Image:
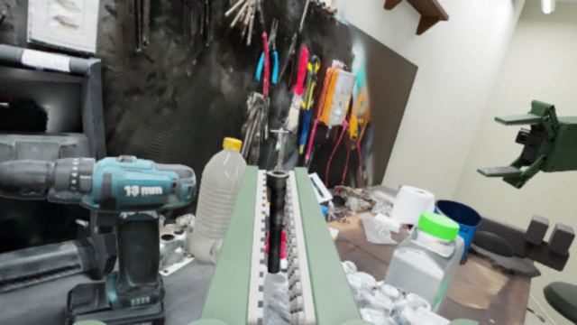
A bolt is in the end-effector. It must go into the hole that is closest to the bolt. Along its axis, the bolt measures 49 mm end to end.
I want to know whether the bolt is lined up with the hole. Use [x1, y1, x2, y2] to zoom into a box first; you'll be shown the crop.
[220, 200, 330, 310]
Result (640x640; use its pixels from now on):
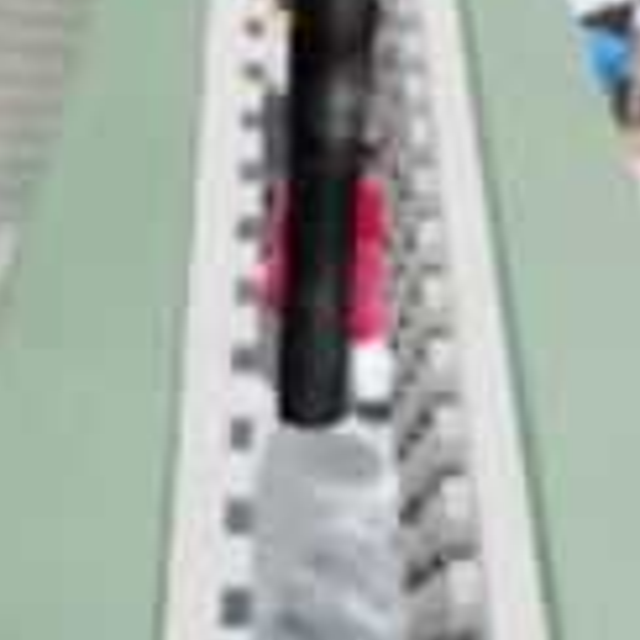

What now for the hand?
Tilt the bolt's top 8 degrees to the right and 13 degrees away from the viewer, pivoting on its leading end. Move the bolt 3 mm to the right and 2 mm toward the viewer. Then push it straight in.

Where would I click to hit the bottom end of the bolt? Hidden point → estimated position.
(310, 420)

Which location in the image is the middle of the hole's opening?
(339, 454)

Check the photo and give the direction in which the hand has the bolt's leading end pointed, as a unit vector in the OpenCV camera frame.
[-0.06, 0.91, 0.42]

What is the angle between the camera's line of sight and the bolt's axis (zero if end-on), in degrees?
47 degrees

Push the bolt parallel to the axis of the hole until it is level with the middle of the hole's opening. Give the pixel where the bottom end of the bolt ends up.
(306, 433)
